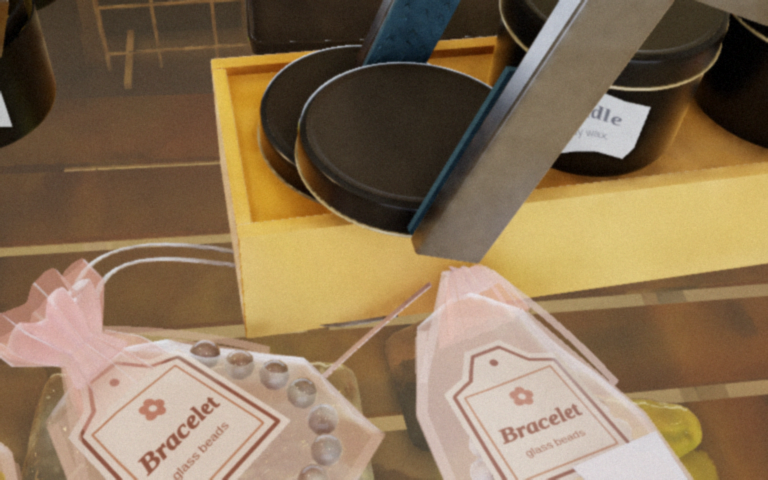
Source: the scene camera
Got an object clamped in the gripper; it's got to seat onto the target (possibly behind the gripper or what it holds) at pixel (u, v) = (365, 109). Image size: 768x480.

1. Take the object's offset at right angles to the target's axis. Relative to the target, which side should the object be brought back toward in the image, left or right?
Left
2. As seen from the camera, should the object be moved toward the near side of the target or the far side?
far
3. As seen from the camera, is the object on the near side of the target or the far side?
near
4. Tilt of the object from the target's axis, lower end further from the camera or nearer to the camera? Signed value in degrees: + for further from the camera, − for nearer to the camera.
-4
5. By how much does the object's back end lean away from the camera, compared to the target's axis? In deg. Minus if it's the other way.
4
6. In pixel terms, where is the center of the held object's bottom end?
(411, 155)
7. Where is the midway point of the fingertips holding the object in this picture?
(411, 152)
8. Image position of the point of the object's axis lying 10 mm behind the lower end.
(415, 128)
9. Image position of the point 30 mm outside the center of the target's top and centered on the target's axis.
(372, 29)
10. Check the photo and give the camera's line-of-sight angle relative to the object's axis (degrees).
50
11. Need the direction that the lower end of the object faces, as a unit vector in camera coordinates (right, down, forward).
[-0.07, 0.69, 0.72]
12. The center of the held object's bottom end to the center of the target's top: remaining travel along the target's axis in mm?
4.1 mm
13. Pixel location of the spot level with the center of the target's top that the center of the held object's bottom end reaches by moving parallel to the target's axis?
(410, 165)
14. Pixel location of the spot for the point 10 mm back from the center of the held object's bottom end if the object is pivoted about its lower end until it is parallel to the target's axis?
(415, 130)
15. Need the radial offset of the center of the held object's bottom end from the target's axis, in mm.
26.8
